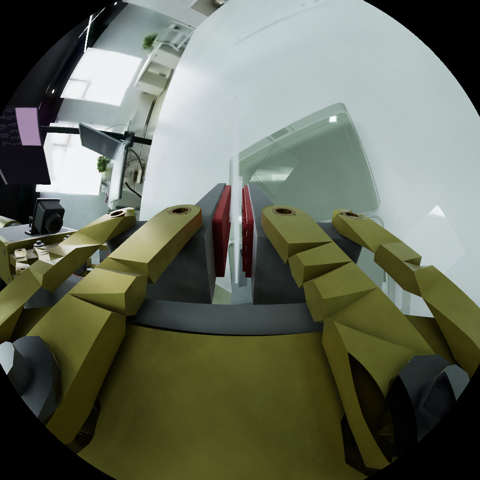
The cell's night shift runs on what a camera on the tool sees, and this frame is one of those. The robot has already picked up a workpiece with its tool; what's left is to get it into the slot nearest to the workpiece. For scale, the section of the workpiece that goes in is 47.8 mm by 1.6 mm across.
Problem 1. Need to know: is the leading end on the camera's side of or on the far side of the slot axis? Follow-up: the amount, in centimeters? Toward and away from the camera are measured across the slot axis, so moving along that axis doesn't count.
camera's side, 0.23 cm
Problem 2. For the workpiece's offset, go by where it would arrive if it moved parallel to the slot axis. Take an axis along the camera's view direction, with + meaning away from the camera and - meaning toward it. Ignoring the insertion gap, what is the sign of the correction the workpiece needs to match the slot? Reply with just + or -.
+
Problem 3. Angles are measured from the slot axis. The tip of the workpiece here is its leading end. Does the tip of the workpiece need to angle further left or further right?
Further right
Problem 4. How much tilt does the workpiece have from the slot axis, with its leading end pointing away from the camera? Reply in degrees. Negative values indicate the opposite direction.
17
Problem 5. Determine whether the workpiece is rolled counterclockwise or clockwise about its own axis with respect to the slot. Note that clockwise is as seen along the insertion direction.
clockwise
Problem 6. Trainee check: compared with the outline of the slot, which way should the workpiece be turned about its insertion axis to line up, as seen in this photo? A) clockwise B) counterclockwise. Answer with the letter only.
B
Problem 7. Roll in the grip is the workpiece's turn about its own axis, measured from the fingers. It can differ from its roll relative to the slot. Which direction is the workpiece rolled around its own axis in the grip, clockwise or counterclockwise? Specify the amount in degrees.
clockwise, 1°
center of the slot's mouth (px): [243, 265]
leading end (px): [237, 258]
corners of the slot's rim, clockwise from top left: [240, 249], [246, 248], [247, 286], [238, 287]
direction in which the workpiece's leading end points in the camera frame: [0.00, 0.73, 0.68]
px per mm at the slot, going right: 1.2
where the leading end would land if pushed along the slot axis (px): [240, 267]
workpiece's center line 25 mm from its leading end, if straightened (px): [230, 230]
